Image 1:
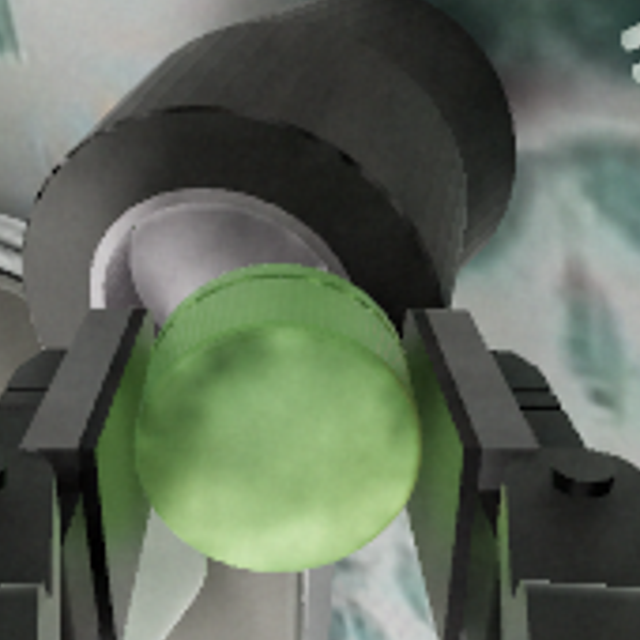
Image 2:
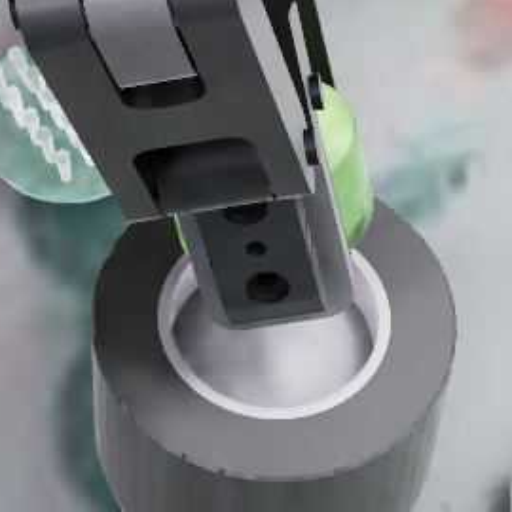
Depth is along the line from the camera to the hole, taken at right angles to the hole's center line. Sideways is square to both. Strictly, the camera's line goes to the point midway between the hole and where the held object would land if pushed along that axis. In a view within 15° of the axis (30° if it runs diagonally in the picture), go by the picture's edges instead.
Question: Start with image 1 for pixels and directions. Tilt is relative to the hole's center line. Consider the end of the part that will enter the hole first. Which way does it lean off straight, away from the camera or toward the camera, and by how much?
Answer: Away from the camera, 15.9°
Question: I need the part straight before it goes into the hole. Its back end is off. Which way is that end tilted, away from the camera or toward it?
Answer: Toward the camera.
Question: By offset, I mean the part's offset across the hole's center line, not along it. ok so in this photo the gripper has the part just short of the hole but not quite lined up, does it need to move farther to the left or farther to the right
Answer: farther to the left
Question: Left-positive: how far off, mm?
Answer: -9.7 mm
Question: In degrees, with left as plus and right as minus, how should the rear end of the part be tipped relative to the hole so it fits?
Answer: +8.7°
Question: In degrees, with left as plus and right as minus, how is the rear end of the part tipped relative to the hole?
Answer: -8.7°
